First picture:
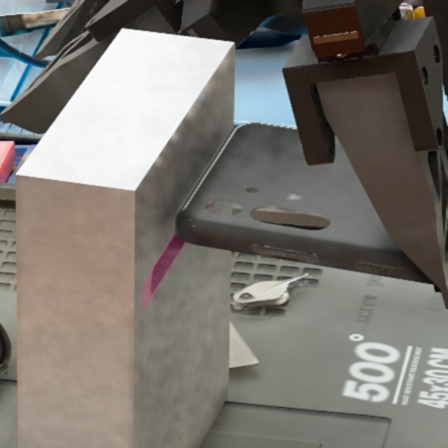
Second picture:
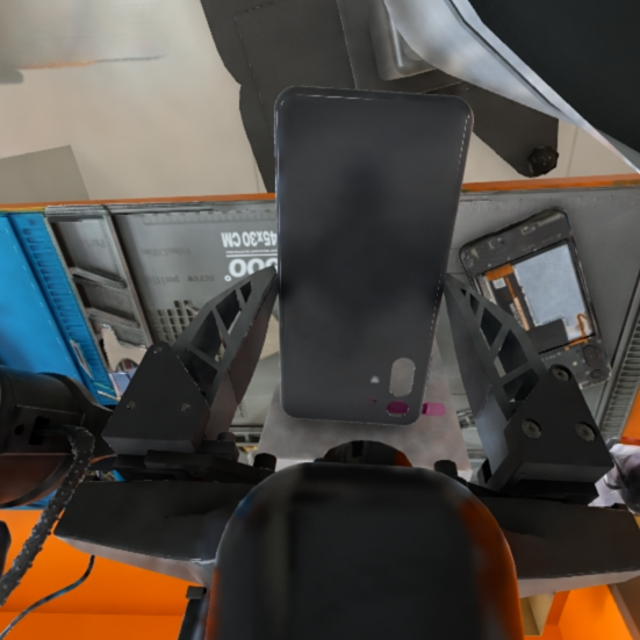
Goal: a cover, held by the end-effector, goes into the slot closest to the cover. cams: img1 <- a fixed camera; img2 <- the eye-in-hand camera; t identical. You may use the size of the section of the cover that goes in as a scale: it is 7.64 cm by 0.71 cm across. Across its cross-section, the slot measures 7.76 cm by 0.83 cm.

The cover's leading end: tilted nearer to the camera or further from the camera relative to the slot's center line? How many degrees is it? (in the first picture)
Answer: Nearer, 1 degree

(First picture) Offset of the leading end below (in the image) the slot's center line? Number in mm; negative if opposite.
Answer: -16.1

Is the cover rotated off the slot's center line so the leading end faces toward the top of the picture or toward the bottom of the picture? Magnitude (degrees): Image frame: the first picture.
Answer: Up, 1 degree

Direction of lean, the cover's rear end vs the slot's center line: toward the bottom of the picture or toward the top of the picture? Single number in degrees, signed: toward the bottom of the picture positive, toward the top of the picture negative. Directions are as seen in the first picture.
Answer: 1
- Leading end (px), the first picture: x=201, y=176
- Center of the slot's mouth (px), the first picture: x=186, y=227
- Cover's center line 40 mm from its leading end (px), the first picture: x=327, y=197
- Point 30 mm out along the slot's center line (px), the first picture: x=281, y=240
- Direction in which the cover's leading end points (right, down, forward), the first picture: [-0.93, -0.17, 0.31]
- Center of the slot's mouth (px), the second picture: x=363, y=404
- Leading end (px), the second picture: x=350, y=419
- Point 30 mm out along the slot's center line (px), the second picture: x=367, y=364
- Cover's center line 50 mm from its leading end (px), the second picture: x=355, y=344
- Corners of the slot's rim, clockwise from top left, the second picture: x=298, y=395, x=428, y=403, x=430, y=414, x=296, y=405
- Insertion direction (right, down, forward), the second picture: [-0.06, 0.90, 0.44]
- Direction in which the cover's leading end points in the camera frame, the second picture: [-0.06, 0.91, 0.41]
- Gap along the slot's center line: 2.4 mm
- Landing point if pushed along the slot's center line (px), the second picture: x=349, y=422
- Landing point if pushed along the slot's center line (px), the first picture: x=194, y=175

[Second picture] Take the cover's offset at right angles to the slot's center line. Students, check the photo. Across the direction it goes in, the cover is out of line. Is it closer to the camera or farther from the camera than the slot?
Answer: Closer
